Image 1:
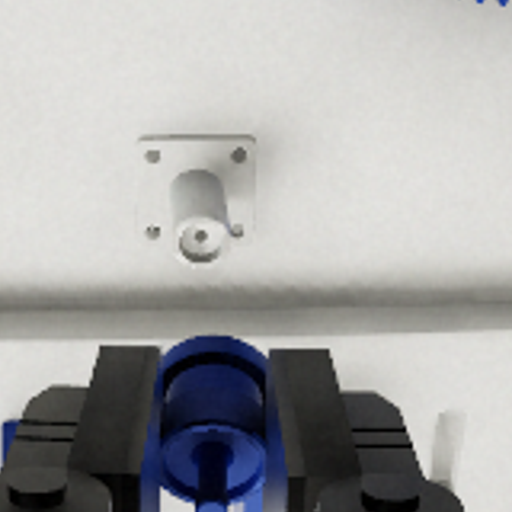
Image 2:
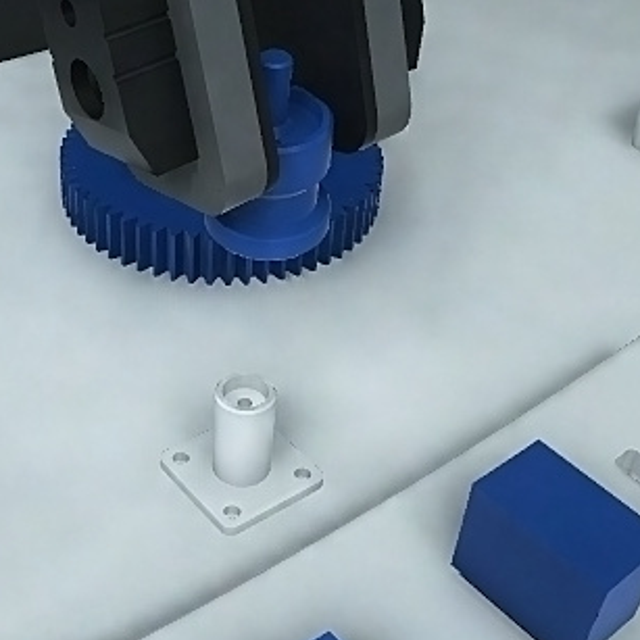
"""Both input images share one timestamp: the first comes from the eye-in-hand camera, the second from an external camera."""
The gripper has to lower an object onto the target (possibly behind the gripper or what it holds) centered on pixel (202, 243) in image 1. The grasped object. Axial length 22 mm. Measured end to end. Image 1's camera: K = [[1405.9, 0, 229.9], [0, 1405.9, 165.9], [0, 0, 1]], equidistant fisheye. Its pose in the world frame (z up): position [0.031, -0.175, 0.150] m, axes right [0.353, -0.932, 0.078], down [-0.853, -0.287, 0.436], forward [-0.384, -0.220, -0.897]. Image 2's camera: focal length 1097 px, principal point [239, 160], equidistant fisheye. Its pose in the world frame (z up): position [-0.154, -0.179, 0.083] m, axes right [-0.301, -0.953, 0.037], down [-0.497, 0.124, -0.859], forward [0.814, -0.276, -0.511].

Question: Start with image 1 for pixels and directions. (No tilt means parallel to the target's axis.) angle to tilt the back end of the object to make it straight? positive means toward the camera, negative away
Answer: +4°
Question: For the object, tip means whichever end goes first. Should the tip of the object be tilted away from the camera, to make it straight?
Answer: Yes
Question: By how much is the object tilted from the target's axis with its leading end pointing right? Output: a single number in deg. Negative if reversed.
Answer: 5
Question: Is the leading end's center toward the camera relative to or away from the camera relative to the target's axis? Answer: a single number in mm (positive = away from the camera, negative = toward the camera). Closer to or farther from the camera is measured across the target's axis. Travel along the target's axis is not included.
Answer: 2.5
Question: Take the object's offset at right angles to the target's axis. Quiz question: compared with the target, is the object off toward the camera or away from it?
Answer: Away from it
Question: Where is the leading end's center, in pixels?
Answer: [213, 380]
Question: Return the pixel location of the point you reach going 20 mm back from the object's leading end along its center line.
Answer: [211, 497]
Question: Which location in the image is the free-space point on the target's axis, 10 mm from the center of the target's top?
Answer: [206, 280]
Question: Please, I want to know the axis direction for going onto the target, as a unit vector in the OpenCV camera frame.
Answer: [-0.08, -0.44, 0.90]
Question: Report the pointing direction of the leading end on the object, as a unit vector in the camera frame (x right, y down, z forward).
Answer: [0.00, -0.51, 0.86]
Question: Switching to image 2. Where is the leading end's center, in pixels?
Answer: [266, 221]
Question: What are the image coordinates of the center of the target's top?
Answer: [245, 391]
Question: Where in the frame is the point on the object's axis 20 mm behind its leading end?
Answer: [274, 76]
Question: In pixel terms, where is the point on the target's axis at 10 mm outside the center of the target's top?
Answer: [248, 333]
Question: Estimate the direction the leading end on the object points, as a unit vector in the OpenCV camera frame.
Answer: [-0.03, 0.79, 0.61]
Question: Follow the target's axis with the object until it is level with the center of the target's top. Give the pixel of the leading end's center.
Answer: [255, 402]
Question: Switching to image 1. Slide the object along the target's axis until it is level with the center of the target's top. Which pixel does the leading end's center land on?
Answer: [199, 259]
